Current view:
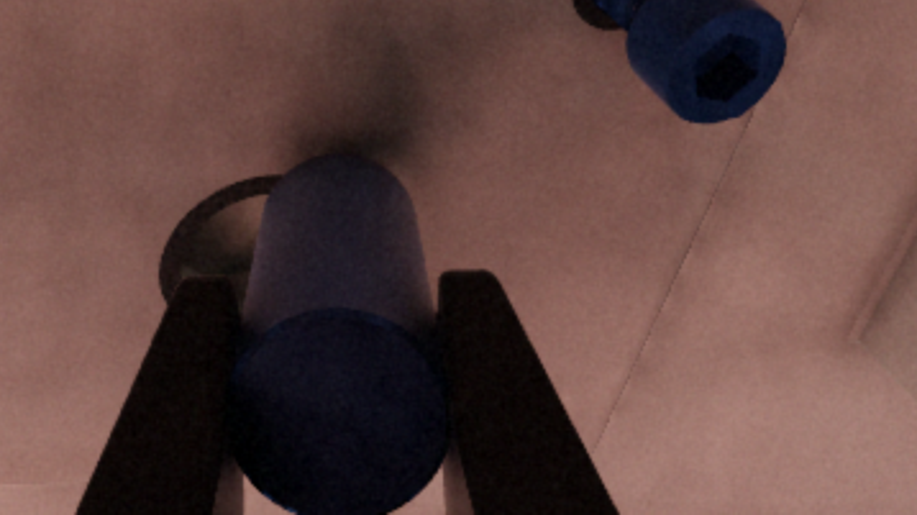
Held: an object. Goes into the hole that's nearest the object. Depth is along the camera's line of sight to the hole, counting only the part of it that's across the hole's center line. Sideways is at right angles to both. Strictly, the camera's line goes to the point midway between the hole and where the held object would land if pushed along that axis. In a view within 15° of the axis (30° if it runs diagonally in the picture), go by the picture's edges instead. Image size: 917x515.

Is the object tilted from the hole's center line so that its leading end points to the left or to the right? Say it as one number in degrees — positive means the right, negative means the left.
+9

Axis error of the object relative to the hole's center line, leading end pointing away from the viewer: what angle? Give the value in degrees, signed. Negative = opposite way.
+29

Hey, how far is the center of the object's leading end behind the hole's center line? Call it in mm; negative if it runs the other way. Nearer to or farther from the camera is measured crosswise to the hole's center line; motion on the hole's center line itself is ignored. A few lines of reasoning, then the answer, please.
Leading end at [338, 227], hole at [257, 258]
Gap along the axis ≈ 6.6 mm
Pushed straight in, it lands at [318, 190]
Its miss has a component of 33.3 px toward the viewer
Scale that way ≈ 6.97 px/mm
Offset = 33.3 / 6.97 = 4.8 mm
So: -4.8

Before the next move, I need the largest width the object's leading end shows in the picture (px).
156 px

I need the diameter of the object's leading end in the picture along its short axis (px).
149 px

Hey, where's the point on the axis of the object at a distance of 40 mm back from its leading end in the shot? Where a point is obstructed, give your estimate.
[340, 370]

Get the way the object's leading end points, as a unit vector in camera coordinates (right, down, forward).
[0.08, -0.15, 0.98]

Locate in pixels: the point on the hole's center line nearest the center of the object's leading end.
[276, 297]
